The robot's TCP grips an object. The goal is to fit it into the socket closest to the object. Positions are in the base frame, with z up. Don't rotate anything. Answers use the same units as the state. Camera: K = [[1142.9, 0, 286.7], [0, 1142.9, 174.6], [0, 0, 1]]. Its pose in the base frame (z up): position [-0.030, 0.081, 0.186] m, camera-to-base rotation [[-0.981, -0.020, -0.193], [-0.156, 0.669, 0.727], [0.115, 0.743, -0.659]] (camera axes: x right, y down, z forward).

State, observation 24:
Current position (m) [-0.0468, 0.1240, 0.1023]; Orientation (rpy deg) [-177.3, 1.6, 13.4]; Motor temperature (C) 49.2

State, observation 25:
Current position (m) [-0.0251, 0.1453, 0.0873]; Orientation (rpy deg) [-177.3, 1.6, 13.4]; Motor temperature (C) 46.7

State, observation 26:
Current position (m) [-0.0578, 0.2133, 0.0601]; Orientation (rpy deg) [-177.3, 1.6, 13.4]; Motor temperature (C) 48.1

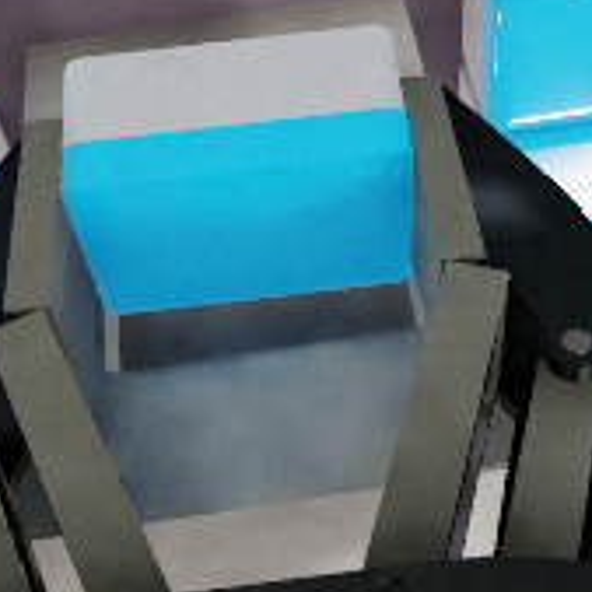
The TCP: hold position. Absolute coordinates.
[-0.0578, 0.2133, 0.0601]

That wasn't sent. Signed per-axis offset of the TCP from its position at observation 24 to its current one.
[-0.0110, 0.0893, -0.0422]

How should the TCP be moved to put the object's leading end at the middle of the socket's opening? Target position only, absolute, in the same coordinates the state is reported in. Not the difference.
[-0.0581, 0.2156, 0.0681]
